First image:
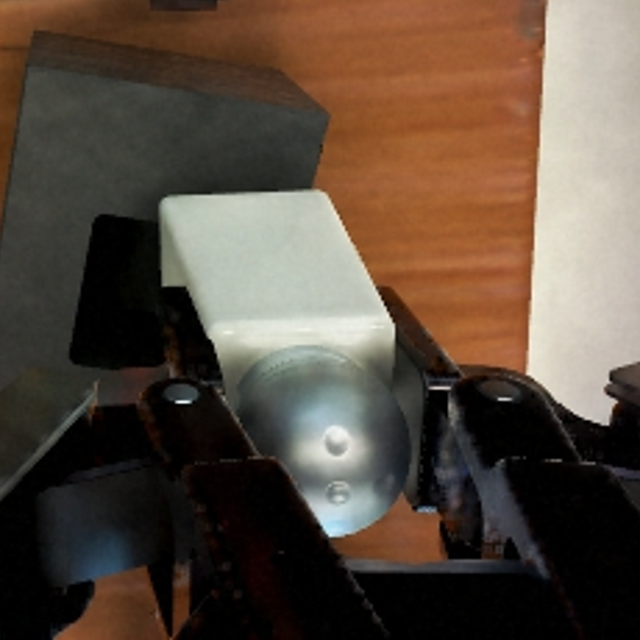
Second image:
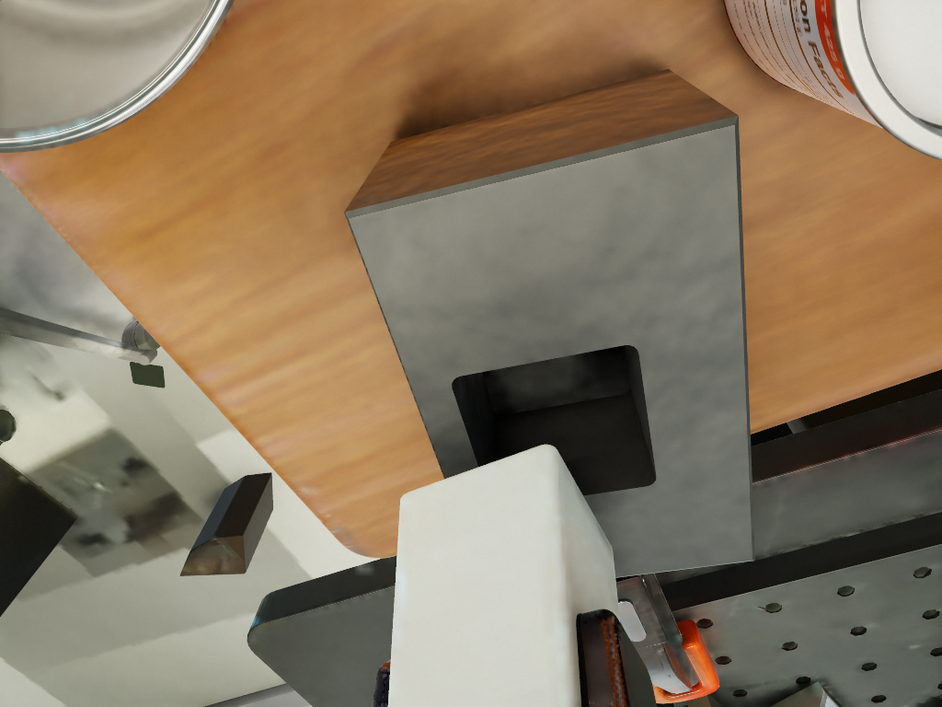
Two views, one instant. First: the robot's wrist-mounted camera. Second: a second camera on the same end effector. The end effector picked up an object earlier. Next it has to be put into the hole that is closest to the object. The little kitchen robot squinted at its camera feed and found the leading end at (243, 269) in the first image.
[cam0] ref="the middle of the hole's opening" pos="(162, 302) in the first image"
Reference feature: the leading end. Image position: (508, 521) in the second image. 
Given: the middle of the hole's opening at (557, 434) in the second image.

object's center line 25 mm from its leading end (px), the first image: (264, 319)
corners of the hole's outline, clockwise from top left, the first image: (94, 212), (261, 238), (226, 387), (67, 363)
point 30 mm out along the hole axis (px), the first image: (176, 367)
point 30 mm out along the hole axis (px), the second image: (569, 544)
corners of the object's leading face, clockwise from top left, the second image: (396, 493), (552, 437), (614, 549), (472, 591)
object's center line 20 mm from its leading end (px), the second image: (510, 602)
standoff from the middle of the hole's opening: 9.1 mm
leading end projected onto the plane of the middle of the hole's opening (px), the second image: (508, 492)
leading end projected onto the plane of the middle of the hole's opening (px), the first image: (235, 253)
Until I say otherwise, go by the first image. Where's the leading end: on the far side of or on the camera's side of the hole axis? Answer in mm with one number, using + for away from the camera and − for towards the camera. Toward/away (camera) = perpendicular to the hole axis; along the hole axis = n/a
-6.0
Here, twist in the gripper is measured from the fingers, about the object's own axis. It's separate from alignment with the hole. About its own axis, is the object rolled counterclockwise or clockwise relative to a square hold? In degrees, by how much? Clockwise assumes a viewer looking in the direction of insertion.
2° counterclockwise
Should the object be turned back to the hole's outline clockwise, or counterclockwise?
clockwise
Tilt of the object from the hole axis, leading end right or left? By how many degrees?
1° right
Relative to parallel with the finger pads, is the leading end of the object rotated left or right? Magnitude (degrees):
0°
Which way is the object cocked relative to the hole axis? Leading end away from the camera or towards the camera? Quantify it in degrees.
1° away
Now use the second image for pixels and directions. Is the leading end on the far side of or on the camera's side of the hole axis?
far side
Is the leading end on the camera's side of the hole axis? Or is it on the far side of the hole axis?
far side
